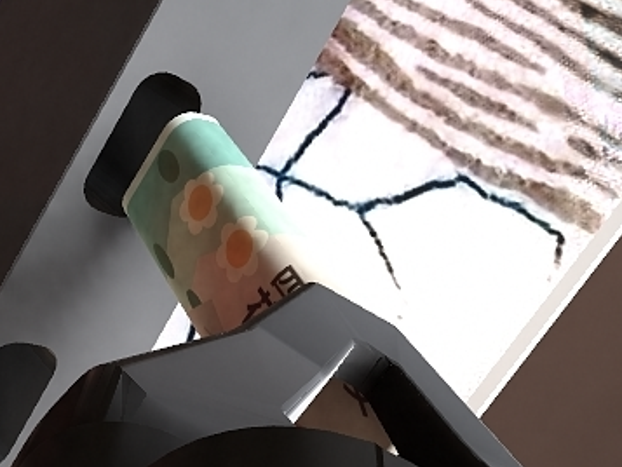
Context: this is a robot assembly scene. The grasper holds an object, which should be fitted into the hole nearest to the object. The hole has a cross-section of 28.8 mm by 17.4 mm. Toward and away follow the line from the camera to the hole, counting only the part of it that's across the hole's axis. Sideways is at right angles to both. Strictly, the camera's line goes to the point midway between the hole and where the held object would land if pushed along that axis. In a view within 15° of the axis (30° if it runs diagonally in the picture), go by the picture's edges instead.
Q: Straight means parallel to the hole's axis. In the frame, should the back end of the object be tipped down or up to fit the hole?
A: up
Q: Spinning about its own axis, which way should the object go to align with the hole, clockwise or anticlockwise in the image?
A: It should go clockwise.
